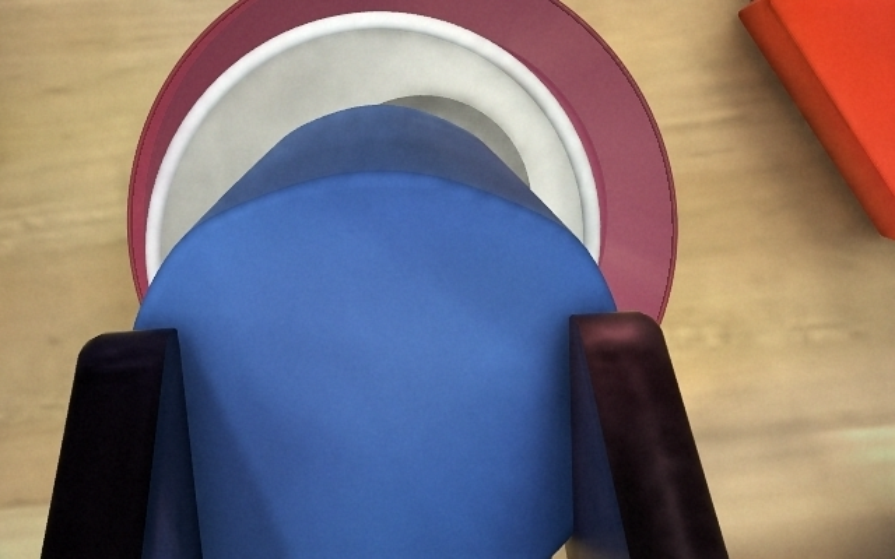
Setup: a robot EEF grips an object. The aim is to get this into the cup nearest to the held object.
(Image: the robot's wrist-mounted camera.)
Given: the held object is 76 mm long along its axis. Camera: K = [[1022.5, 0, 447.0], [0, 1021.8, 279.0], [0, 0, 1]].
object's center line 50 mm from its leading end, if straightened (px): x=311, y=281
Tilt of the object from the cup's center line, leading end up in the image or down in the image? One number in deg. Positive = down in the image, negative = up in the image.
-5
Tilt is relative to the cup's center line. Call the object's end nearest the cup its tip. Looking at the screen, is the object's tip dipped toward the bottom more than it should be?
No
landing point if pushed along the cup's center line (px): x=400, y=217
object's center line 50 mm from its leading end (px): x=391, y=321
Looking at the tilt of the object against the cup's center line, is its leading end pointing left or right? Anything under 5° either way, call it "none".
left
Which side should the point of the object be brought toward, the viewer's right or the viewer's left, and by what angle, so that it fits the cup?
The viewer's right, 9°
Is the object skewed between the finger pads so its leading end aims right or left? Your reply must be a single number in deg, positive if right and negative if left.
0
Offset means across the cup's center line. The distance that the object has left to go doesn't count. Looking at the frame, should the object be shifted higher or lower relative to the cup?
Lower
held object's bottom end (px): x=382, y=230
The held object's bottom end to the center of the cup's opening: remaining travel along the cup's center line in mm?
Can't tell exactly when looking along the axis: probably 14 to 33 mm. A look from the side would help.
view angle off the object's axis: 11°
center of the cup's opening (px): x=366, y=246
